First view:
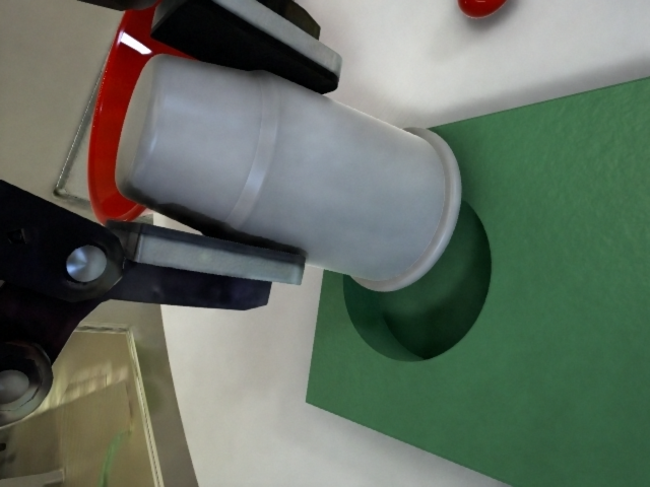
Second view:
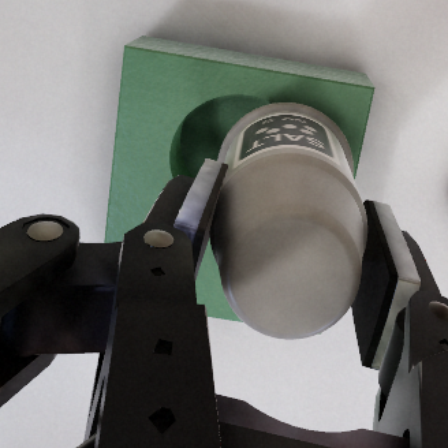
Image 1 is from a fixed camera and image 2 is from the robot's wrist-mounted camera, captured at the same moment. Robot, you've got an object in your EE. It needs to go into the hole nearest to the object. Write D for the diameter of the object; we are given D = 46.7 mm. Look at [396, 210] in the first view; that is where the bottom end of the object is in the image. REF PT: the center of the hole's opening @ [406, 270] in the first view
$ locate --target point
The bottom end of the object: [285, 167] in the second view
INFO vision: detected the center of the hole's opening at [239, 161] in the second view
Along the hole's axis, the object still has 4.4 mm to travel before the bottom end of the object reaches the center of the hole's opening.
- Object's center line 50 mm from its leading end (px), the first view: [233, 156]
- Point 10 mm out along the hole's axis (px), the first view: [383, 264]
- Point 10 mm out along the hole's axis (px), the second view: [236, 174]
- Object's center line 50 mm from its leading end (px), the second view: [288, 230]
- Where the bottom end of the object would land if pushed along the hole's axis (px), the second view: [285, 162]
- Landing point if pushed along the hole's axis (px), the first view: [405, 214]
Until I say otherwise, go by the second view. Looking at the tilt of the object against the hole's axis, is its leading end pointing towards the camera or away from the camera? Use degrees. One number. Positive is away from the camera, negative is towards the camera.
7
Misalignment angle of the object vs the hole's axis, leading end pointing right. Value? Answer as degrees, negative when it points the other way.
-1
